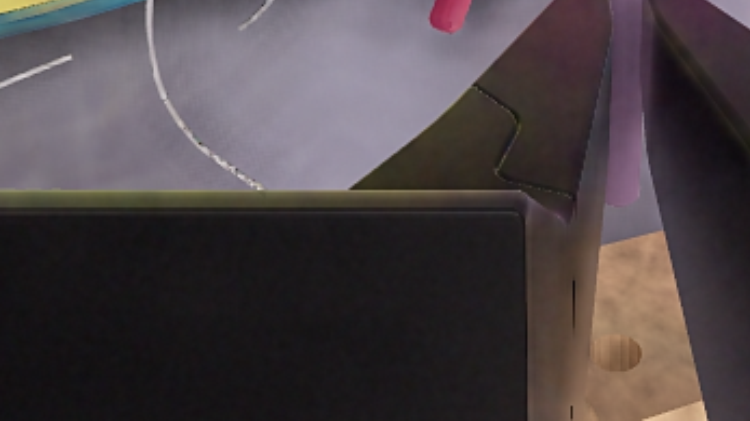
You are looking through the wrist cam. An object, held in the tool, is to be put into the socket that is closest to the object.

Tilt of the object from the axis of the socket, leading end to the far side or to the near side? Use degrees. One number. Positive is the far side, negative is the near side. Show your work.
If it were straight, the object would be seen about 56° from end-on
It's seen about 58° from end-on
Its tail end leans 58 - 56 = 2° to the far side, so its leading end points to the near side
Answer: -2
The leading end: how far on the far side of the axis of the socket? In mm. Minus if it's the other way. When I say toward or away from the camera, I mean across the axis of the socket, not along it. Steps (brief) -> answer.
Leading end at (617, 198), socket at (616, 352)
Gap along the axis ≈ 26.2 mm
Pushed straight in, it lands at (616, 361)
Its miss has a component of 9.4 px to the near side
Scale that way ≈ 5.37 px/mm
Offset = 9.4 / 5.37 = 1.8 mm
Answer: -1.8
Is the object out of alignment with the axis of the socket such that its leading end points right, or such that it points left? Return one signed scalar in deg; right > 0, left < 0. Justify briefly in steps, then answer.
Leading end at (617, 198)
20 mm back along its center line: (621, 54)
If it were straight, that would be at (619, 56)
The difference has a component of 2.4 px right
At about 8.26 px/mm, that's 2.4 / 8.26 = 0.3 mm
Its tail end leans asin(0.3 / 20) = 1° that way, so its leading end points left
Answer: -1
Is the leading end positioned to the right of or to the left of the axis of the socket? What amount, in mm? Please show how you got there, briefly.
Leading end at (617, 198), socket at (616, 352)
Gap along the axis ≈ 26.2 mm
Pushed straight in, it lands at (616, 361)
Its miss has a component of 0.1 px right
Scale that way ≈ 7.25 px/mm
Offset = 0.1 / 7.25 = 0.0 mm
Answer: 0.0 mm
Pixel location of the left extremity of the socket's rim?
(589, 351)
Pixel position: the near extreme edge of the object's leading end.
(617, 210)
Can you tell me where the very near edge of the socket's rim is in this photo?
(615, 372)
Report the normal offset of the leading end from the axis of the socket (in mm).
1.7 mm
